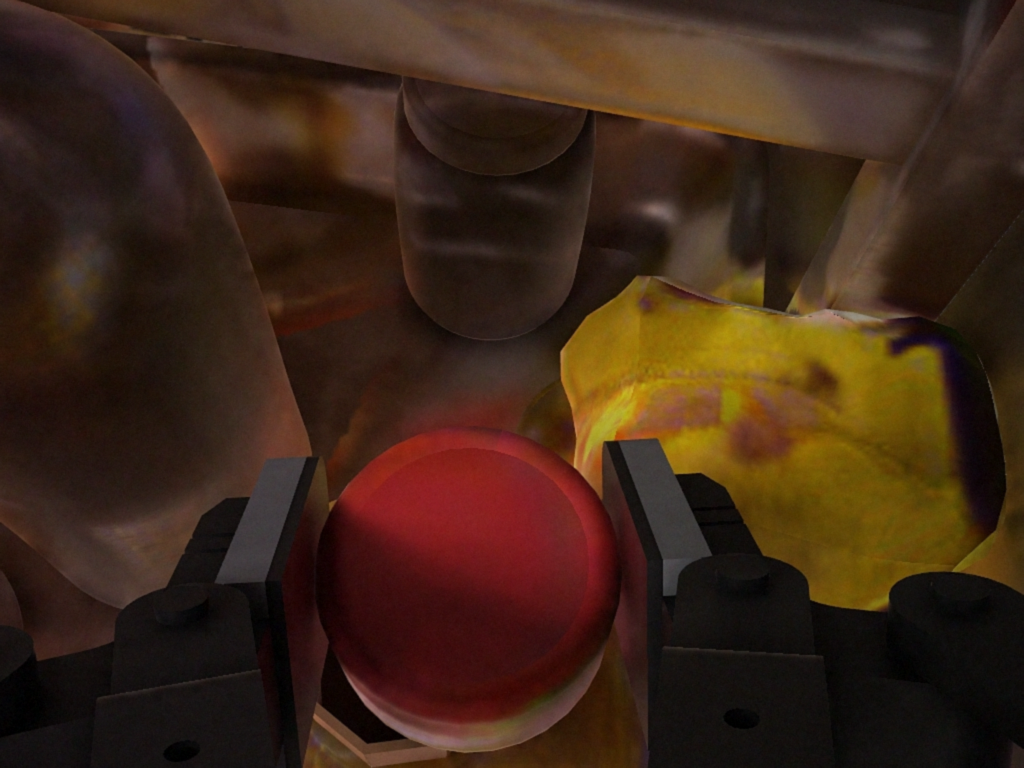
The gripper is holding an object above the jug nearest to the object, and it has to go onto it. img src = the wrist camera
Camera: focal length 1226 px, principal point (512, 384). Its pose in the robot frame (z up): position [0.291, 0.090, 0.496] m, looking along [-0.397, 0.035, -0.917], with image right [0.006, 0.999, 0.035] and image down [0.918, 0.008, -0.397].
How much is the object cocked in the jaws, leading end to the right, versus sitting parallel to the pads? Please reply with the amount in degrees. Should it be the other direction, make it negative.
-1
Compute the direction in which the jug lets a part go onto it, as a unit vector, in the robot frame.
[0.00, 0.00, -1.00]
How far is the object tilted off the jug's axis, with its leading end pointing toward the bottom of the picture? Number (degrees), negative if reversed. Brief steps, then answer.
Leading end at (471, 612)
20 mm back along its center line: (469, 566)
If it were straight, that would be at (472, 573)
The difference has a component of 7.2 px toward the top of the picture
At about 8.48 px/mm, that's 7.2 / 8.48 = 0.8 mm
Its top leans asin(0.8 / 20) = 2° that way, so its leading end points toward the bottom of the picture
So: 2
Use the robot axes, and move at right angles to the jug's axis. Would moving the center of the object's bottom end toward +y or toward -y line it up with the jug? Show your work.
Move to the right ≈ -11.0 mm, along [0.01, 1.00, 0.00]
Move toward the bottom of the picture ≈ 0.6 mm, along [1.00, -0.01, 0.00]
y: -11.0 × 1.0 + 0.6 × -0.01 = -11.0 mm
So: -y
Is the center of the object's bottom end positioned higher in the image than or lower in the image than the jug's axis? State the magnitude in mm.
Higher, 0.6 mm
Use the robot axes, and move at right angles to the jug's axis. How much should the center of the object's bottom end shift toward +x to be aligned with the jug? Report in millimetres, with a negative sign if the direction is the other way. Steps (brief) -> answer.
Move to the right ≈ -11.0 mm, along [0.01, 1.00, 0.00]
Move toward the bottom of the picture ≈ 0.6 mm, along [1.00, -0.01, 0.00]
x: -11.0 × 0.01 + 0.6 × 1.0 = 0.5 mm
So: 0.5
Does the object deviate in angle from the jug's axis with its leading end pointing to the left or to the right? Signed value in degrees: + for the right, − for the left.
1
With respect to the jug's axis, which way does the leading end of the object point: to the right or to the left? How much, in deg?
Right, 1°
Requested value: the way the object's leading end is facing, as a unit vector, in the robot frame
[0.04, 0.02, -1.00]
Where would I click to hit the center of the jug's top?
(396, 650)
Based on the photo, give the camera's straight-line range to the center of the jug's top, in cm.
18.5 cm
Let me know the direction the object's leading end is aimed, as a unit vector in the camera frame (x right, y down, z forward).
[-0.02, 0.44, 0.90]
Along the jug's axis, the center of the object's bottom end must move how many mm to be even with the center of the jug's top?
Unclear from nearly end-on: probably 20 to 39 mm. A side view would help.
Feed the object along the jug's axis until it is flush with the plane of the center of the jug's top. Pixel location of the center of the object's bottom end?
(471, 647)
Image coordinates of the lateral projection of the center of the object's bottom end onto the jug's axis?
(387, 616)
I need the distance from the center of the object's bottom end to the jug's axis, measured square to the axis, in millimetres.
11.0 mm
